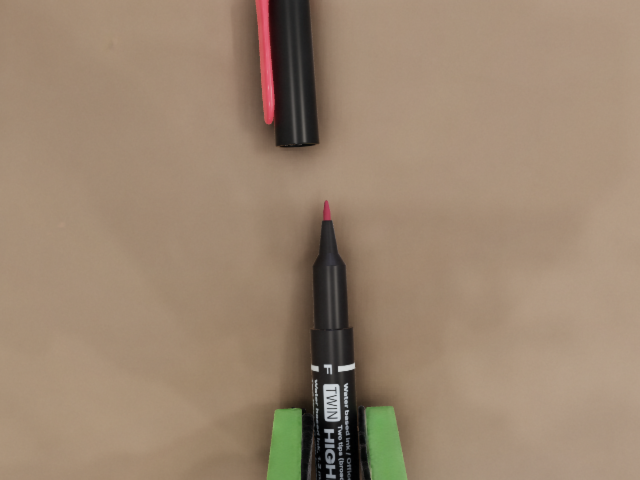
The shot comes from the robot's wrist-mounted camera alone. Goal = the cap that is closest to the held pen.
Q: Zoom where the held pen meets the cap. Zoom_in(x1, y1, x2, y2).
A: zoom_in(170, 100, 400, 330)
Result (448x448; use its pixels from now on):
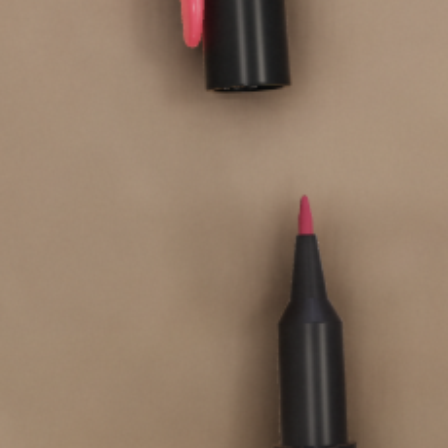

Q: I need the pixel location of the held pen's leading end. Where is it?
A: (304, 194)

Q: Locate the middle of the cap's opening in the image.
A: (248, 89)

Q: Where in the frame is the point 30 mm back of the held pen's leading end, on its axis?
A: (314, 431)

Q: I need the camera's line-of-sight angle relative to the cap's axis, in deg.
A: 86°

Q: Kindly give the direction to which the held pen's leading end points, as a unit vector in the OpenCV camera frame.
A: [-0.04, -1.00, 0.03]

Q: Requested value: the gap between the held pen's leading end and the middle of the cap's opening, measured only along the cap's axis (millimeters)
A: 13.6 mm

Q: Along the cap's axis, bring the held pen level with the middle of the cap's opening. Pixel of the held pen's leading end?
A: (298, 87)

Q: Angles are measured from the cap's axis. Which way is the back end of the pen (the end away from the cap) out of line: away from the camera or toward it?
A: Toward it

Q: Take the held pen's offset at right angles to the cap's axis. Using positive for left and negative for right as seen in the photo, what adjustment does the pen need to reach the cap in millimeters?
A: +6.2 mm

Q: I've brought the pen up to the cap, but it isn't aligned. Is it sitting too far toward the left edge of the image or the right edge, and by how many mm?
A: The right edge, 6.2 mm

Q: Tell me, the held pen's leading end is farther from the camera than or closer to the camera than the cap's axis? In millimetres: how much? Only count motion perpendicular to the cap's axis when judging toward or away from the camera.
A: Unclear from this view: probably between 2.0 mm closer and 12.0 mm farther. I'd look again from closer, or from another side.

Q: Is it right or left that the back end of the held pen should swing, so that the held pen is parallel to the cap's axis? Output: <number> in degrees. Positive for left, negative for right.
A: -1
